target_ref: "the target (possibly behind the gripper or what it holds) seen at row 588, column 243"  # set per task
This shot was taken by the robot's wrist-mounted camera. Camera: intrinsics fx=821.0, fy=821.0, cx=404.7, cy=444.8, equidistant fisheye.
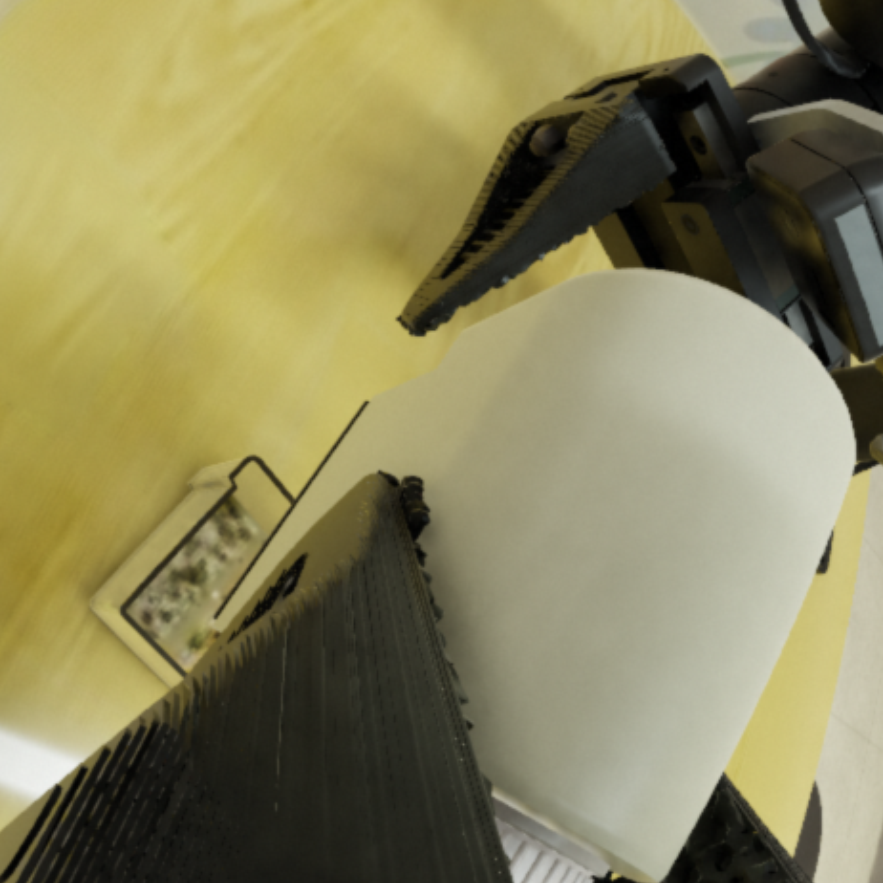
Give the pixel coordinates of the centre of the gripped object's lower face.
(396,587)
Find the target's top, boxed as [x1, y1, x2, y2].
[109, 448, 359, 728]
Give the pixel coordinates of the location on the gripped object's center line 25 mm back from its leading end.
(464,594)
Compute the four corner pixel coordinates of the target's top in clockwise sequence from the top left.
(255,448), (359,572), (235,728), (109,604)
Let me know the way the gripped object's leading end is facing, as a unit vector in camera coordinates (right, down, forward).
[-0.42, 0.12, 0.90]
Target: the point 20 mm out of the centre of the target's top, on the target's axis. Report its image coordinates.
(281,592)
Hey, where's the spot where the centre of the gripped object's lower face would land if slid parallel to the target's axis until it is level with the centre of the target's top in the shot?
(214,574)
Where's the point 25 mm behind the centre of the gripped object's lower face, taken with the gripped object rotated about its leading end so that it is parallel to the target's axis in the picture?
(495,592)
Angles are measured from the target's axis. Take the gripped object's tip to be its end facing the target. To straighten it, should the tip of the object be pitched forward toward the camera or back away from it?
The tip should be pitched forward toward the camera.
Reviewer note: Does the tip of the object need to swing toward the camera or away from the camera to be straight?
The tip needs to swing 13.3° toward the camera.
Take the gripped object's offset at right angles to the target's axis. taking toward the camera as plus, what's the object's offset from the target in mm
+8.8 mm
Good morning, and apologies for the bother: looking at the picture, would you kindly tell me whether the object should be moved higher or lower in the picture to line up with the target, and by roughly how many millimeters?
Lower, by 3.0 mm
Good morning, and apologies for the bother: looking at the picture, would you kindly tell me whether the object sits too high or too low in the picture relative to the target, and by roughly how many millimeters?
Too high, by 3.0 mm
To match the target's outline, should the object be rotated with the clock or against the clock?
with
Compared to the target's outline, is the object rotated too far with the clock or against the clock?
against
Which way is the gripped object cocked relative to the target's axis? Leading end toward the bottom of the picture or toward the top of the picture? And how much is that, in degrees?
1.2 degrees up
